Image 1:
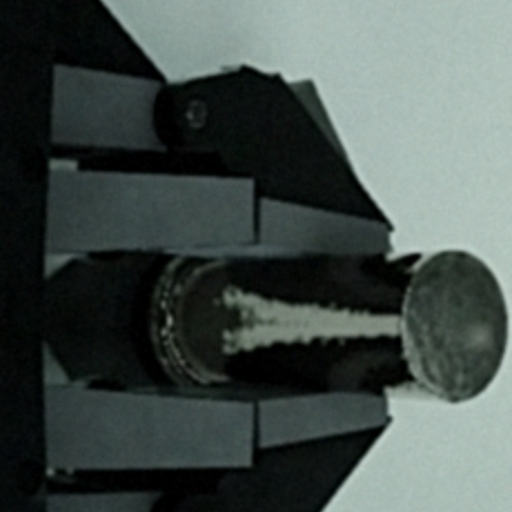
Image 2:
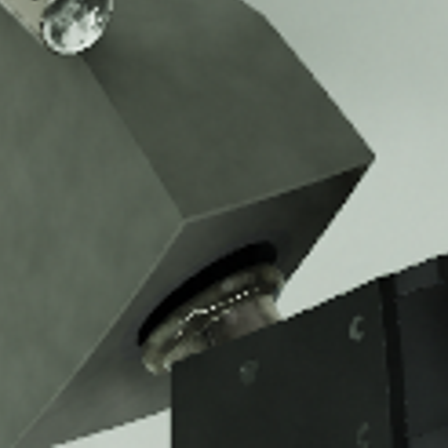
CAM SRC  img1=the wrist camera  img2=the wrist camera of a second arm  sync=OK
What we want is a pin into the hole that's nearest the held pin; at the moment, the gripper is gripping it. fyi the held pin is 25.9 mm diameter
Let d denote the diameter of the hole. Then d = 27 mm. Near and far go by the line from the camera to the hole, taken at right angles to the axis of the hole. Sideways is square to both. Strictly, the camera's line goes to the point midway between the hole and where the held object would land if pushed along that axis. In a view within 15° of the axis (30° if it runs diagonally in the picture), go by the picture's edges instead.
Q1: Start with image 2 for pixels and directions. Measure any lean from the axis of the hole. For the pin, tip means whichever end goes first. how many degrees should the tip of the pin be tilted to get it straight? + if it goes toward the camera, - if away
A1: -4°

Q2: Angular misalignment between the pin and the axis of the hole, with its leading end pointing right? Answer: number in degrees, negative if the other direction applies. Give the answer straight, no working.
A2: 2
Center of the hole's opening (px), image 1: x=198, y=321
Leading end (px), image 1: x=207, y=320
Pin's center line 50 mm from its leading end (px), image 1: x=386, y=324
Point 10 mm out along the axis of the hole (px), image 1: x=224, y=325
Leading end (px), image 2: x=208, y=309
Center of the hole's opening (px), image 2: x=208, y=298
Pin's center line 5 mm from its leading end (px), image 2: x=219, y=333
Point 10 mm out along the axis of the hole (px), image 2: x=233, y=343
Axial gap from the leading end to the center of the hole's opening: 1.6 mm
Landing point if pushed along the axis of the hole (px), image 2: x=204, y=302
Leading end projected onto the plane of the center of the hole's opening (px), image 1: x=203, y=319
